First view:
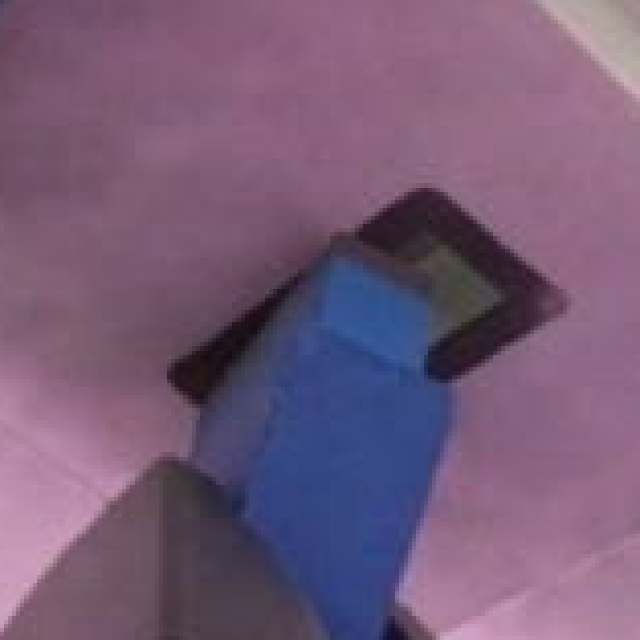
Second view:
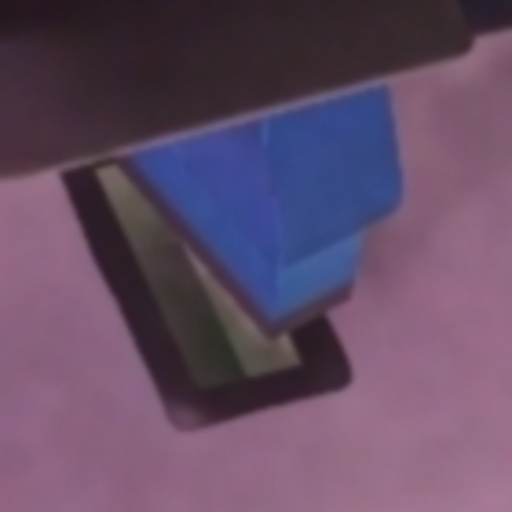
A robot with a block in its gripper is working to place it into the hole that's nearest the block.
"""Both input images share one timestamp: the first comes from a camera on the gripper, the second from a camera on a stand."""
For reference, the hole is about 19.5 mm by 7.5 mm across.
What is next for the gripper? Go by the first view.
Roll the block 15° clockwise, as seen from its back end. Shift the block 2.6 mm to the right. Then guide it straight in.
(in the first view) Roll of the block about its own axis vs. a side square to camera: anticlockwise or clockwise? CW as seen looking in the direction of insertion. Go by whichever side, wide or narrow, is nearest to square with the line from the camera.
Clockwise
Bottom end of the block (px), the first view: x=313, y=347
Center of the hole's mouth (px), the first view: x=358, y=342
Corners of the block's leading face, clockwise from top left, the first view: x=338, y=228, x=436, y=279, x=290, y=452, x=200, y=410
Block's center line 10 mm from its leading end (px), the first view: x=287, y=469
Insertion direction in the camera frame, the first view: [0.07, -0.67, 0.74]
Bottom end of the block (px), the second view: x=226, y=223
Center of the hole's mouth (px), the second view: x=197, y=261
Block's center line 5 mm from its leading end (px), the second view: x=233, y=174
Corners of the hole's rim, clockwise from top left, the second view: x=89, y=161, x=197, y=134, x=308, y=363, x=197, y=391
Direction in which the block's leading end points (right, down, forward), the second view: [-0.09, 0.61, 0.79]
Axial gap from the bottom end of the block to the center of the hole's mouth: 1.5 mm
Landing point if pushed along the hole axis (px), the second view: x=224, y=237
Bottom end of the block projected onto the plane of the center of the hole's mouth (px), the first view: x=316, y=330
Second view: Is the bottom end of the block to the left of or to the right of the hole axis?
Right
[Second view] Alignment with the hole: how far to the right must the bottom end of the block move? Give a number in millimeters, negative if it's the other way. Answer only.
-1.5
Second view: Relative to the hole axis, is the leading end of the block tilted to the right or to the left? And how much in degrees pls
0°
